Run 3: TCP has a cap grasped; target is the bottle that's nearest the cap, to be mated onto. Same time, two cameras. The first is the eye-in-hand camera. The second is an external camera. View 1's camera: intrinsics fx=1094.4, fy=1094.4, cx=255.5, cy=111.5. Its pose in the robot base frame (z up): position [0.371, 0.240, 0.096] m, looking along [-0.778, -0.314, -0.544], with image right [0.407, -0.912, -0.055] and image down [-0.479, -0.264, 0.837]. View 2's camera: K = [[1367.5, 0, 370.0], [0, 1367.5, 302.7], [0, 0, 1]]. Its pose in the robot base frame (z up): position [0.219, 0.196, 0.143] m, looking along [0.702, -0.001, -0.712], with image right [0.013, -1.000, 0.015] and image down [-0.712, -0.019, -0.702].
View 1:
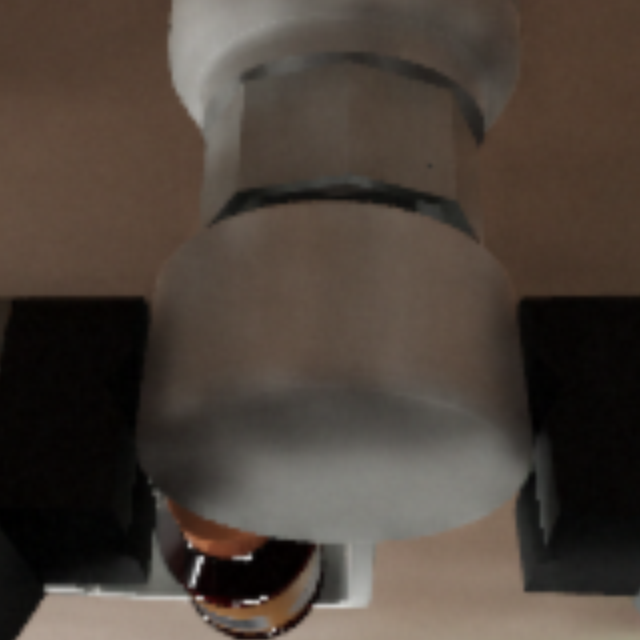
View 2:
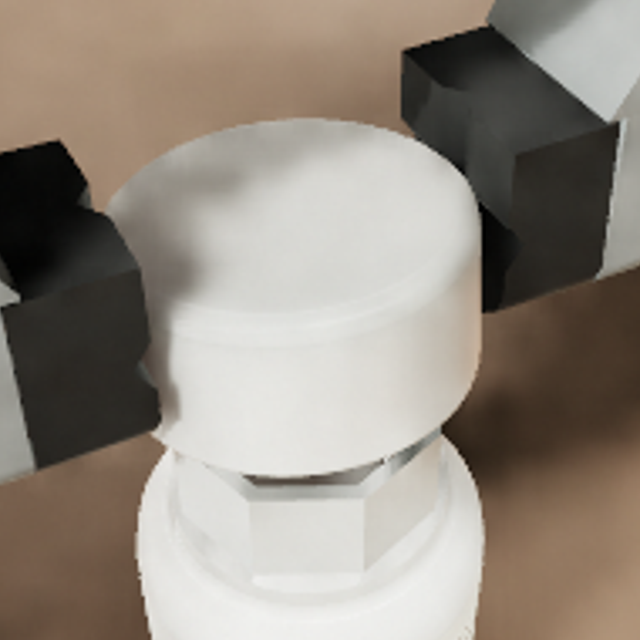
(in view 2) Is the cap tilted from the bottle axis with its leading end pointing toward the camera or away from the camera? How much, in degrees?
Toward, 8°
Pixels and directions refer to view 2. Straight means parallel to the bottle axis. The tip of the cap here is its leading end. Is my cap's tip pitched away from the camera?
No.
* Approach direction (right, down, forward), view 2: [-0.01, 0.70, 0.71]
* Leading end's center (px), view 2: (301, 353)
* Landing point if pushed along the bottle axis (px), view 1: (333, 245)
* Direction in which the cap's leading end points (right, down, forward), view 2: [0.05, 0.80, 0.60]
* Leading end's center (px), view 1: (332, 307)
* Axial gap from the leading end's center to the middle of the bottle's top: 6 mm
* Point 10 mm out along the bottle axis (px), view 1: (338, 357)
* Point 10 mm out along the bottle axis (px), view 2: (304, 312)
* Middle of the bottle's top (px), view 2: (306, 393)
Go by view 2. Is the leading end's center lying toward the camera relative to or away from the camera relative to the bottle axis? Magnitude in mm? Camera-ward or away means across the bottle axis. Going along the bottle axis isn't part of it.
0 mm
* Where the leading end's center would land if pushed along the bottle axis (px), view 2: (302, 397)
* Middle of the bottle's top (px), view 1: (340, 244)
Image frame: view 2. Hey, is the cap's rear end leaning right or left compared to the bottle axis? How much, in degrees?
Left, 3°
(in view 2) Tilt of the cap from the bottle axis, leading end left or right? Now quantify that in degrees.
Right, 3°
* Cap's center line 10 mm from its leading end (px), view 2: (291, 254)
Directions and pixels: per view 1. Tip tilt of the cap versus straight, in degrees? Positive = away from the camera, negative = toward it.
+9°
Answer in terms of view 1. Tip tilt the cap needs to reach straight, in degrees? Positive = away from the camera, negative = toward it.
-9°
